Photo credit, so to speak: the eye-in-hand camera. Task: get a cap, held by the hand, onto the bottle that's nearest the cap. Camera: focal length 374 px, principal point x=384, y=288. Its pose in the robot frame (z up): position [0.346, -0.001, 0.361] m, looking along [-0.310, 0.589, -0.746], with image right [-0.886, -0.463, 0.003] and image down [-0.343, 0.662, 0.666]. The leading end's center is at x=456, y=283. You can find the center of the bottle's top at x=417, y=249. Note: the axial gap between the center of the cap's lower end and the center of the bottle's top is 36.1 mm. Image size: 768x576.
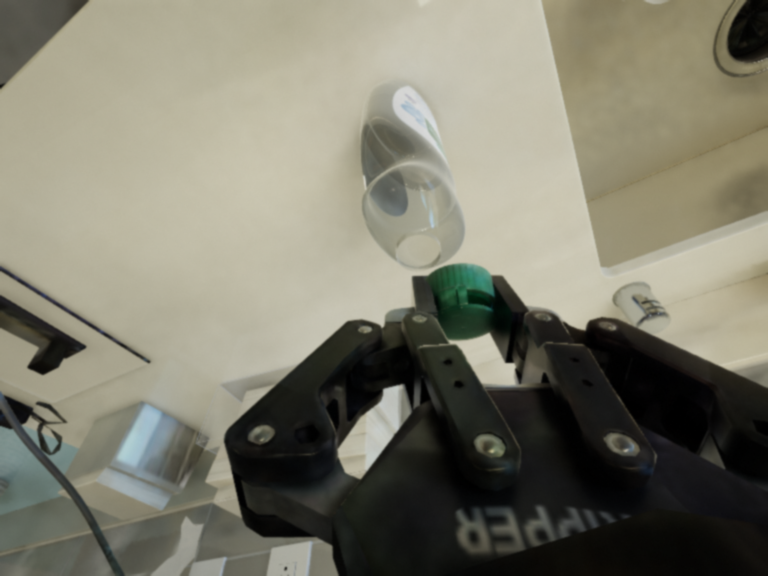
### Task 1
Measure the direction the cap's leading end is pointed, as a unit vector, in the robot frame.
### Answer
[0.12, -0.21, -0.97]

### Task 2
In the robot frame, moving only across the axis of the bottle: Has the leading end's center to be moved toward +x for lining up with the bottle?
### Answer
Yes

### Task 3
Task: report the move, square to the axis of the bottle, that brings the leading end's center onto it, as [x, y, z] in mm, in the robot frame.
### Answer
[8.9, 13.0, 0.0]

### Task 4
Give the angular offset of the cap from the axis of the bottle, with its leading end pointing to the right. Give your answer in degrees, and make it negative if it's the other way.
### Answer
3

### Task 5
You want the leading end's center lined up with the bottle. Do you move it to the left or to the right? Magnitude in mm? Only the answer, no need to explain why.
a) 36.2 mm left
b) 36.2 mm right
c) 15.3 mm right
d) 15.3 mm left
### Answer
d

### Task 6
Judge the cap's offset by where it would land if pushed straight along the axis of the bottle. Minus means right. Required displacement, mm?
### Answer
15.3 mm

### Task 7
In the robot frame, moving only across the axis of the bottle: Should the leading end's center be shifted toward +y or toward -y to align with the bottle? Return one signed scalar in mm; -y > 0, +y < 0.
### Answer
-13.0

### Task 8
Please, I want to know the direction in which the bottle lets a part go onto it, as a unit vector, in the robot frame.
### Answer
[0.00, 0.00, -1.00]

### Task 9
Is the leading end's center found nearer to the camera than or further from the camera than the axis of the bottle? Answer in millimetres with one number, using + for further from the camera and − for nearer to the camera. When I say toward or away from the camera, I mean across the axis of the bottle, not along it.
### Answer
-4.1

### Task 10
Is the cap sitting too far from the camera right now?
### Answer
No

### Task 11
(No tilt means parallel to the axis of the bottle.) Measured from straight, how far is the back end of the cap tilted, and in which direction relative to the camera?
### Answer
14°, away from the camera

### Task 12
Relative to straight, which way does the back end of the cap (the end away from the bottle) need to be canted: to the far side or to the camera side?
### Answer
Camera side
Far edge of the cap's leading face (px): x=459, y=301
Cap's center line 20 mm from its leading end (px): x=462, y=324
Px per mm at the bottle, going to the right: 1.9
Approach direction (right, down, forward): [0.00, -0.67, 0.75]
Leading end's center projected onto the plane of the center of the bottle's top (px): x=446, y=237
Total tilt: 14 deg
